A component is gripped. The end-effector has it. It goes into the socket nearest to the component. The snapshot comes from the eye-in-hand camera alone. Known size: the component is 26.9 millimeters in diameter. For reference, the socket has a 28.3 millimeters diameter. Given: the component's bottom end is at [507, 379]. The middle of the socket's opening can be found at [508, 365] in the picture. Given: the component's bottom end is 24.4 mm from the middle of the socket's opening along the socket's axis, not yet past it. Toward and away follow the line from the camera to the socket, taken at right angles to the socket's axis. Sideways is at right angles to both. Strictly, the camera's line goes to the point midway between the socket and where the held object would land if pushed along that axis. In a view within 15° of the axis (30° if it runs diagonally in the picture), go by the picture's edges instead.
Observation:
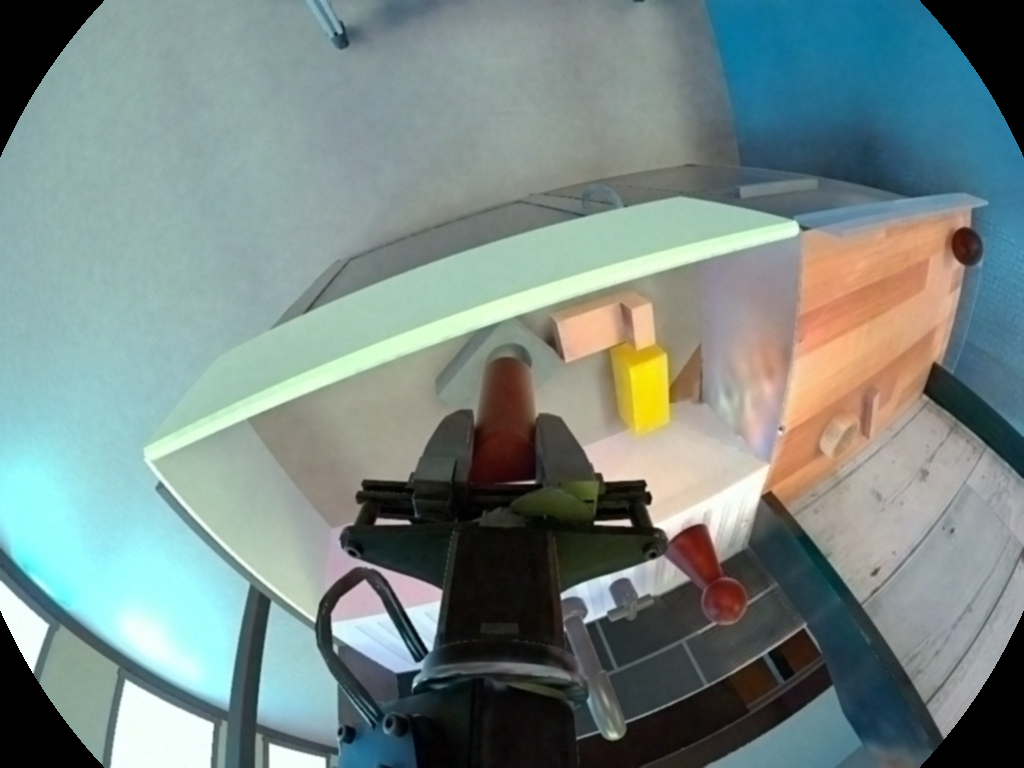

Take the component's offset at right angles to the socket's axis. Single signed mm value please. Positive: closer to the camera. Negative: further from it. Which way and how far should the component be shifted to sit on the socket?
-6
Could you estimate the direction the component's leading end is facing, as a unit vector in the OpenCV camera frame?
[0.00, -0.50, 0.87]
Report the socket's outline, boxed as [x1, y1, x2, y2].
[484, 343, 531, 386]
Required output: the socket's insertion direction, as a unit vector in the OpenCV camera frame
[-0.22, -0.49, 0.85]
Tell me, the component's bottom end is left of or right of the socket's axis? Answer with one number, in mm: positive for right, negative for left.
-4
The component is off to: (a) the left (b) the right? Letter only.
a
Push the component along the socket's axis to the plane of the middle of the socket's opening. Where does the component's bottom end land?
[498, 359]
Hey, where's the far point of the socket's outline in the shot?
[516, 383]
